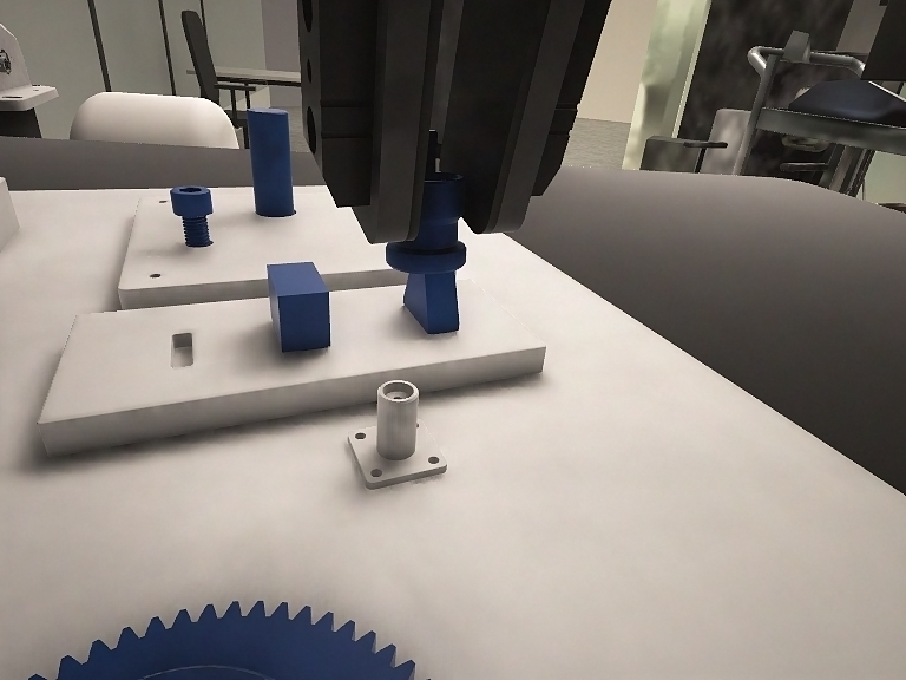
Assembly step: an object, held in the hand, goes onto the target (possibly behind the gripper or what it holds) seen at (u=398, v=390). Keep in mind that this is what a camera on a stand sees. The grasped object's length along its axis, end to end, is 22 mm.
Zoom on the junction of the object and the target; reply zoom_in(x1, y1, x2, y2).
zoom_in(210, 20, 630, 440)
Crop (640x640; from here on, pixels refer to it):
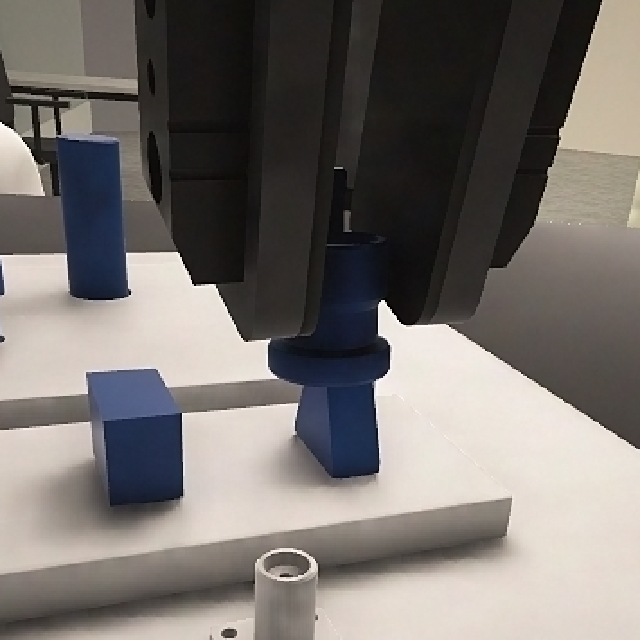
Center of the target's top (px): (286, 564)
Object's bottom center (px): (329, 369)
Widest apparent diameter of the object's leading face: 122 px
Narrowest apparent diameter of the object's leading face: 35 px
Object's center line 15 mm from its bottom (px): (329, 239)
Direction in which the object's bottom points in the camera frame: [-0.02, 0.91, 0.41]
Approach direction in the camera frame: [-0.08, 0.88, 0.47]
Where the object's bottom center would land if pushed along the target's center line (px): (318, 559)
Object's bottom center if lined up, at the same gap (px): (293, 372)

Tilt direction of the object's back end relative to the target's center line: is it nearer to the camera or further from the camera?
Further

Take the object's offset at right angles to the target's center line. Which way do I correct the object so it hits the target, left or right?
left

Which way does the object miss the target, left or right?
right

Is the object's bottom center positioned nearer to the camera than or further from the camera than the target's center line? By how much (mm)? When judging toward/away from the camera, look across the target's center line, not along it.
Further, 1.4 mm

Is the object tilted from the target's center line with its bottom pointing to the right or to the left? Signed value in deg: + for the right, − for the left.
3

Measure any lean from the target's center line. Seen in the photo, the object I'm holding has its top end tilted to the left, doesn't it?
Yes
